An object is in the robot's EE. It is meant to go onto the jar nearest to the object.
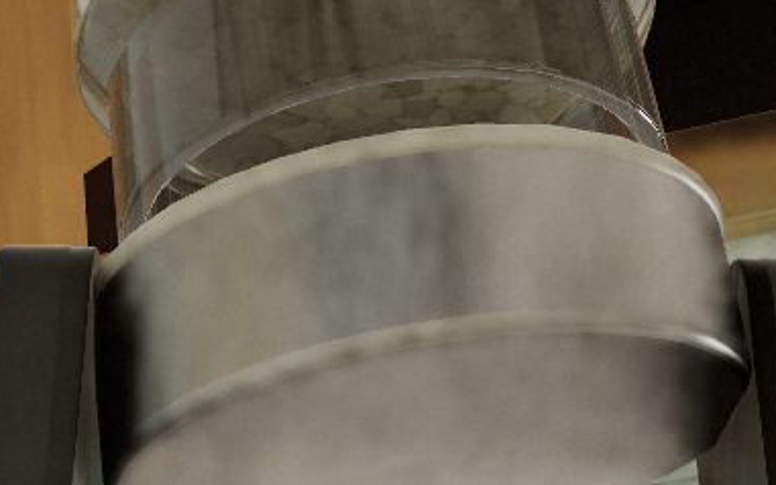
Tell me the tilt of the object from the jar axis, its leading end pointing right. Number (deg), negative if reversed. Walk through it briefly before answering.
Leading end at (408, 276)
10 mm back along its center line: (430, 408)
If it were straight, that would be at (430, 404)
The difference has a component of 1.2 px left
At about 14.57 px/mm, that's 1.2 / 14.57 = 0.1 mm
Its back end leans asin(0.1 / 10) = 1° that way, so its leading end points right
Answer: 1

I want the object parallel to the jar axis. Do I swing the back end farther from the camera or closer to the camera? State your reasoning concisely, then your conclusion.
Leading end at (408, 276)
10 mm back along its center line: (430, 408)
If it were straight, that would be at (430, 404)
The difference has a component of 3.5 px farther from the camera
At about 5.74 px/mm, that's 3.5 / 5.74 = 0.6 mm
Its back end leans asin(0.6 / 10) = 3° that way, so its leading end points closer to the camera
Answer: closer

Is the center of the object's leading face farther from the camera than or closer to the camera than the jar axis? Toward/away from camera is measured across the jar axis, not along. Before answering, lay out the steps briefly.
Leading end at (408, 276), jar at (400, 222)
Gap along the axis ≈ 1.6 mm
Pushed straight on, it lands at (405, 256)
Its miss has a component of 34.3 px farther from the camera
Scale that way ≈ 6.69 px/mm
Offset = 34.3 / 6.69 = 5.1 mm
Answer: farther
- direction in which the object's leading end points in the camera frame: [-0.17, -0.86, 0.47]
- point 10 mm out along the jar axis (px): (422, 352)
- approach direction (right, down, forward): [-0.18, -0.83, 0.53]
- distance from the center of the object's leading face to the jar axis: 5.1 mm
